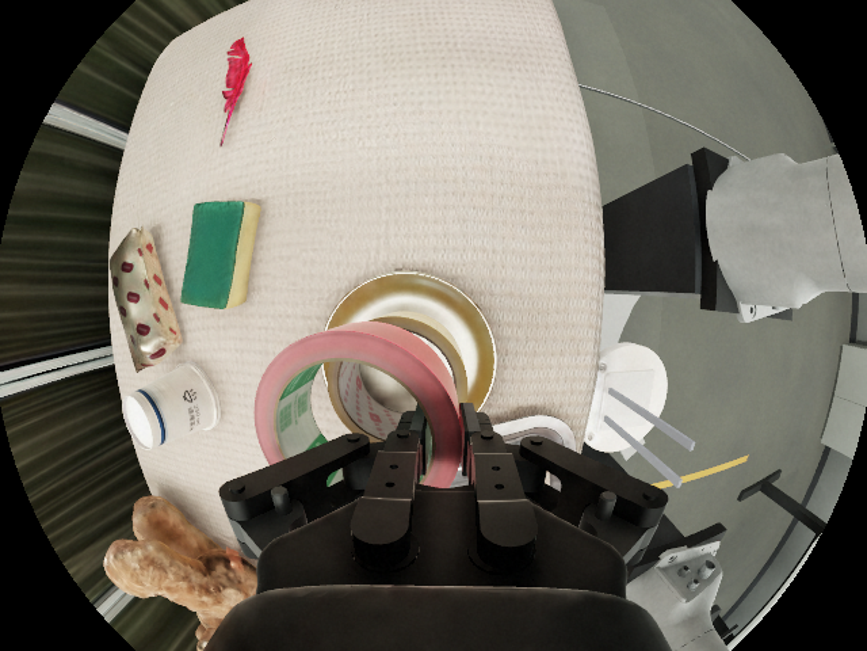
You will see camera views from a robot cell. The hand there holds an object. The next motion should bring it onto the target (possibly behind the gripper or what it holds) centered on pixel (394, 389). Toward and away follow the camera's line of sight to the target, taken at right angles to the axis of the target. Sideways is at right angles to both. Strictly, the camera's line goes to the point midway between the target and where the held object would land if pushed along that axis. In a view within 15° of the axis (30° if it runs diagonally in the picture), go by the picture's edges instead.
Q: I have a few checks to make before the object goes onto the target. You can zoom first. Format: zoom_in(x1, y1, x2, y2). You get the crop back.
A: zoom_in(250, 310, 520, 580)
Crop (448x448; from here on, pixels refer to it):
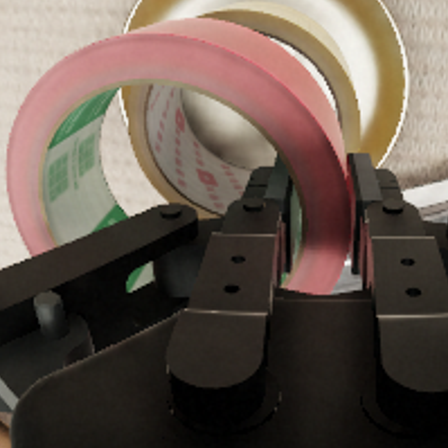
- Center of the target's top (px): [239, 130]
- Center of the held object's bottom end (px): [198, 162]
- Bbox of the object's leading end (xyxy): [69, 18, 343, 280]
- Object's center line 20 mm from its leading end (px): [184, 184]
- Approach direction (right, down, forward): [0.04, -0.11, 0.99]
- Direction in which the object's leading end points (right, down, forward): [0.03, -0.10, 0.99]
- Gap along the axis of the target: 19.3 mm
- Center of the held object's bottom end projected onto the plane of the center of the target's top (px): [210, 143]
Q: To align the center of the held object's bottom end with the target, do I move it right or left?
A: Right
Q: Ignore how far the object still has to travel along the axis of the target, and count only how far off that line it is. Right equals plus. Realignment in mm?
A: 7.2 mm
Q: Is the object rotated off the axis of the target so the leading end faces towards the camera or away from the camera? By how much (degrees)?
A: 1° away
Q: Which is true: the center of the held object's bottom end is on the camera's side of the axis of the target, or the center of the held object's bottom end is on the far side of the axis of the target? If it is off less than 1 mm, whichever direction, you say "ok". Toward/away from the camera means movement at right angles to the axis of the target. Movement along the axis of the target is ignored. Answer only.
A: Far side
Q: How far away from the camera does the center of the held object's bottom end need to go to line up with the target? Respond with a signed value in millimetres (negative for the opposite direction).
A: -10.8
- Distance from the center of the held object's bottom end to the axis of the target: 12.9 mm
